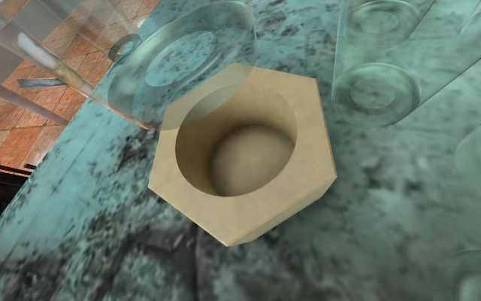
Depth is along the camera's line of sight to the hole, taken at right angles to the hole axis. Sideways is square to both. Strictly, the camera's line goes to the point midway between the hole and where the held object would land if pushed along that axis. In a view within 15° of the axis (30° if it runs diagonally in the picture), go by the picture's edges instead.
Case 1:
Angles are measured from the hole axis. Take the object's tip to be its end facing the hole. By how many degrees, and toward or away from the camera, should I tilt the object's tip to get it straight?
8.2 degrees, away from the camera.
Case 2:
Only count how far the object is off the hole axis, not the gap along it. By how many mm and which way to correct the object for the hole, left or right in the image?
0.8 mm right
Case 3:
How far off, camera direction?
4.8 mm too far from the camera.
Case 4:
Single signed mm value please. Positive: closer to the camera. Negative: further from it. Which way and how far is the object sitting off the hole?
-4.8
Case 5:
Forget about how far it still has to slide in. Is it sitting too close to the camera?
No
